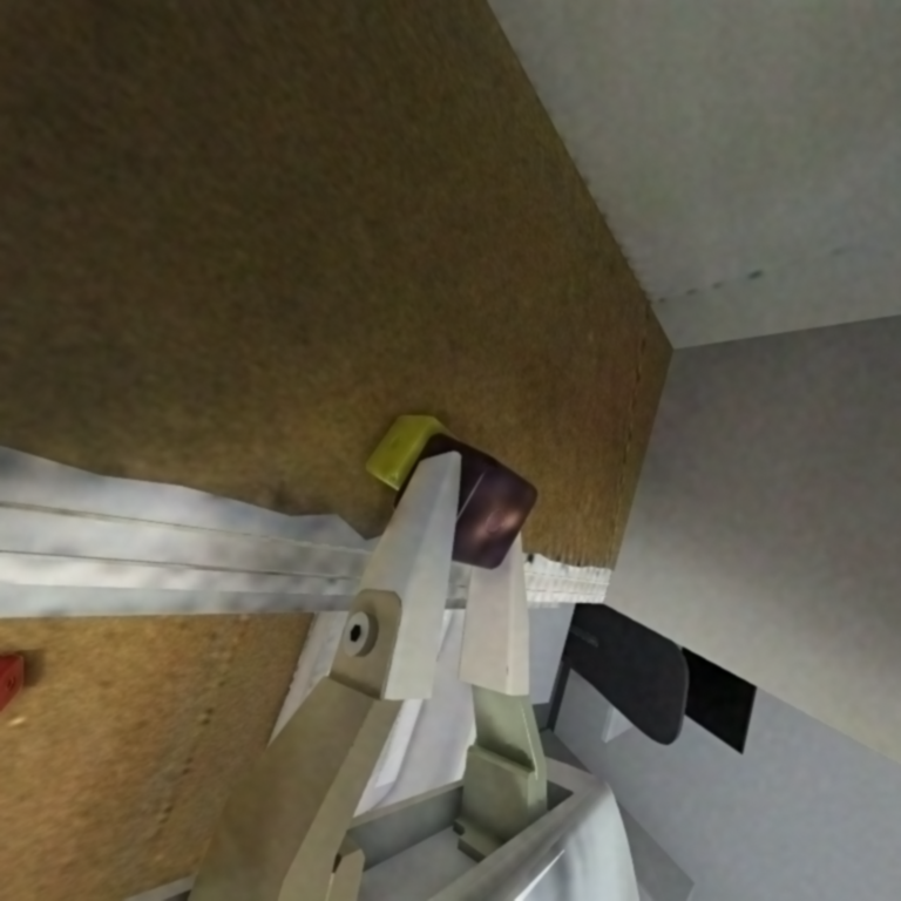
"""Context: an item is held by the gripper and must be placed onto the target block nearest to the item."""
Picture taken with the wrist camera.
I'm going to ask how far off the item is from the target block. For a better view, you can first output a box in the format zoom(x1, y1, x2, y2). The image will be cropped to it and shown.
zoom(330, 420, 540, 630)
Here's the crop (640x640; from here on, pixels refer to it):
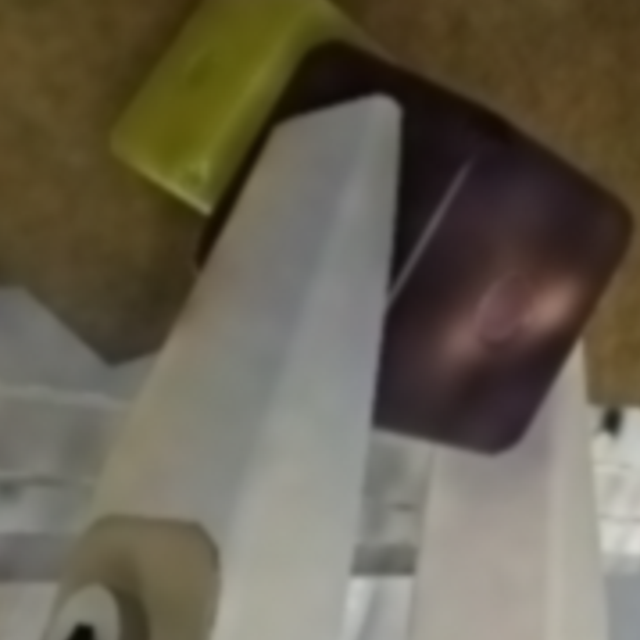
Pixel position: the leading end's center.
(335, 186)
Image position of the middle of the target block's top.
(332, 143)
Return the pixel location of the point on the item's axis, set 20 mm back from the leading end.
(421, 248)
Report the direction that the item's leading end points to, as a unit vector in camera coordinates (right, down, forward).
[-0.56, -0.30, 0.77]
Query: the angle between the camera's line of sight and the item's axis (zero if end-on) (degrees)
41.0
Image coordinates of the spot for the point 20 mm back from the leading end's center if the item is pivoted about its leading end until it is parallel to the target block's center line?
(422, 216)
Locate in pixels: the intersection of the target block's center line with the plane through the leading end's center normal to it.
(358, 150)
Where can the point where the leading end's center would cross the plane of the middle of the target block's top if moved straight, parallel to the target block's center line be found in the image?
(309, 176)
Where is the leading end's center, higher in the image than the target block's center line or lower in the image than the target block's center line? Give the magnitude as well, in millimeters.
5.8 mm lower
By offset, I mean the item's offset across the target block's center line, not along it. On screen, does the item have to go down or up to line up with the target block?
Up
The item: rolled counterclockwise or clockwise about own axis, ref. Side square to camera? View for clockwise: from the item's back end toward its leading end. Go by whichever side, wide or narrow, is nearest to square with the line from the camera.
Counterclockwise
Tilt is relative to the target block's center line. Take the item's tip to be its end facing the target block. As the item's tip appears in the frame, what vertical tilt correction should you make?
Tip tilted down
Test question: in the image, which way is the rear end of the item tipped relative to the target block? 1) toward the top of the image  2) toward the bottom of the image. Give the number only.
2
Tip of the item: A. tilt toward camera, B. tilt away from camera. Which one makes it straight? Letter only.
B
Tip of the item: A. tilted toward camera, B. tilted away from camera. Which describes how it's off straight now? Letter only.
A
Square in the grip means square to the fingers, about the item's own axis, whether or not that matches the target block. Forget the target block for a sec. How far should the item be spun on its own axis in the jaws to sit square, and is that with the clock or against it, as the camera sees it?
7.8 degrees with the clock
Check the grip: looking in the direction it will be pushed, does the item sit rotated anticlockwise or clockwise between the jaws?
It sits rotated anticlockwise between the jaws.
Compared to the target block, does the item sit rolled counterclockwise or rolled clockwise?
Counterclockwise
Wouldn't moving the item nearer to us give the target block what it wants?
No
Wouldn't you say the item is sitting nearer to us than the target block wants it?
Yes
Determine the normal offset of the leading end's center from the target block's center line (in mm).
6.2
